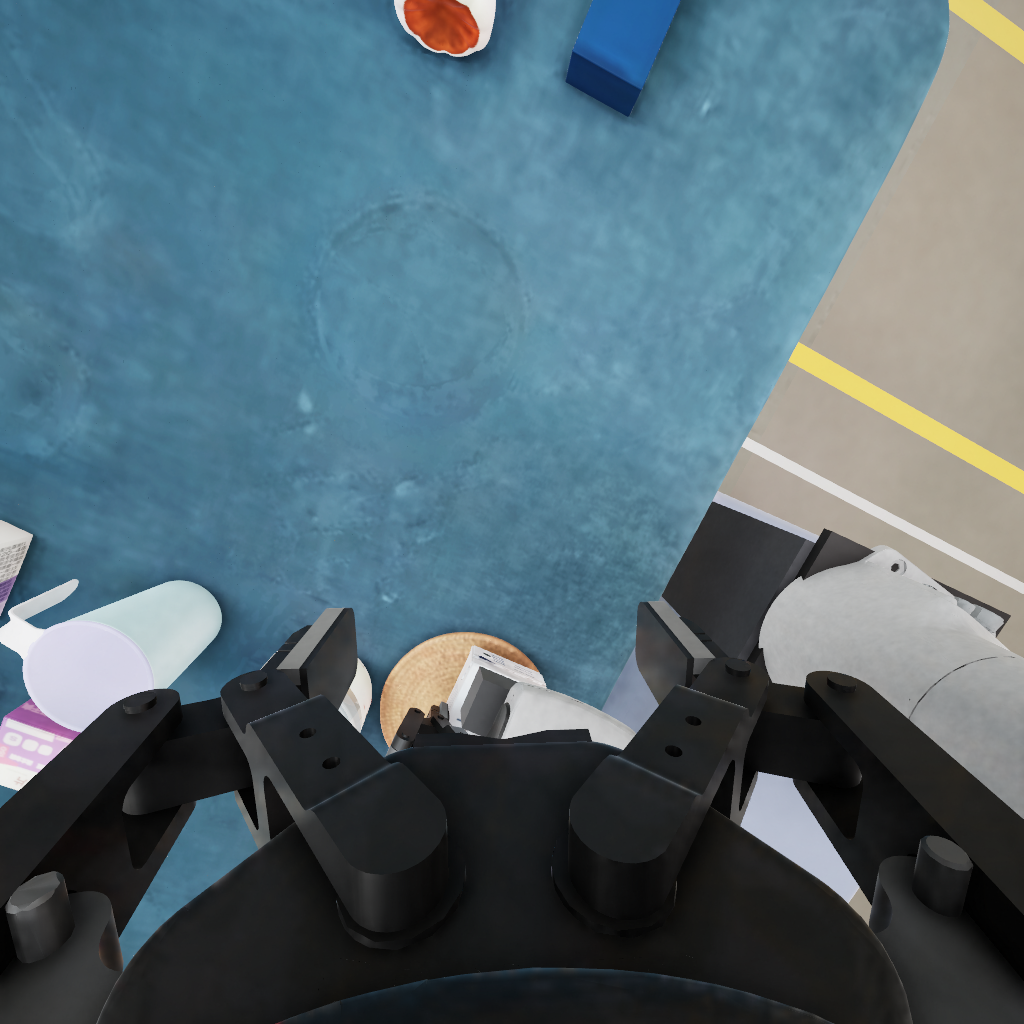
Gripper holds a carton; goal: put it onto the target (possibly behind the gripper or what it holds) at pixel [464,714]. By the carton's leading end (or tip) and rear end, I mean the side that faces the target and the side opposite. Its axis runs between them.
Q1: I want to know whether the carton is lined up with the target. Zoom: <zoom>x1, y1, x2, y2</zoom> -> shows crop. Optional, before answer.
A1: <zoom>250, 520, 660, 930</zoom>
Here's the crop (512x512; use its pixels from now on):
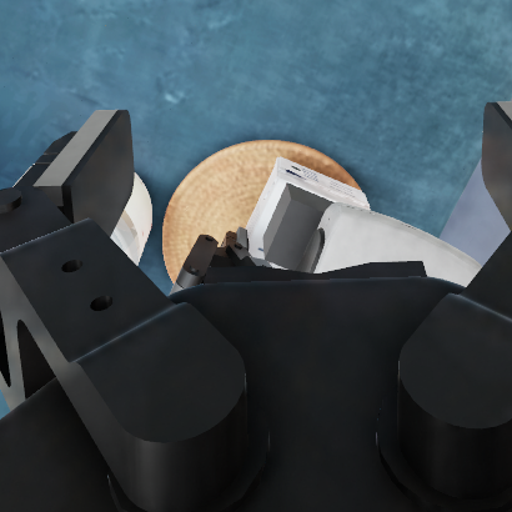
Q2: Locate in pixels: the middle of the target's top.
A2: (267, 242)
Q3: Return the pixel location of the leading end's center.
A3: (288, 242)
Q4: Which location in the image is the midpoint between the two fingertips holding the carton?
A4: (285, 262)
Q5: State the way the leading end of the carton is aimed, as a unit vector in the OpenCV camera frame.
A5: [-0.07, -0.08, 0.99]
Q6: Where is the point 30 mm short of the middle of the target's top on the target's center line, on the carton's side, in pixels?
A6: (265, 269)
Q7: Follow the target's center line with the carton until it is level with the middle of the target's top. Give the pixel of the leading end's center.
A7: (288, 221)
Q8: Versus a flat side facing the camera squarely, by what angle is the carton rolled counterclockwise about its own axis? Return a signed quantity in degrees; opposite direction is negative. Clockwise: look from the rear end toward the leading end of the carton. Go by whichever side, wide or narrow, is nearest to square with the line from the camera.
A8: -26.0
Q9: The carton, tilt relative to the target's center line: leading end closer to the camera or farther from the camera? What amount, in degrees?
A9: Farther, 7.5 degrees
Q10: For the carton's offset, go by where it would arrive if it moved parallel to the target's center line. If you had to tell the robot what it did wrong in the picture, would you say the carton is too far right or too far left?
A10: I'd say it's too far right.
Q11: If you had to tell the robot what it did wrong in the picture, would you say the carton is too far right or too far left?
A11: I'd say it's too far right.
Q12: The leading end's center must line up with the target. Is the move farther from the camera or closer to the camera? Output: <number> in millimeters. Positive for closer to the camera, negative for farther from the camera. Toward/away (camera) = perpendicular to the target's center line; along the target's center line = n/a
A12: -17.3
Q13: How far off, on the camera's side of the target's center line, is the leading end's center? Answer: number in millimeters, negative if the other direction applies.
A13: 17.3
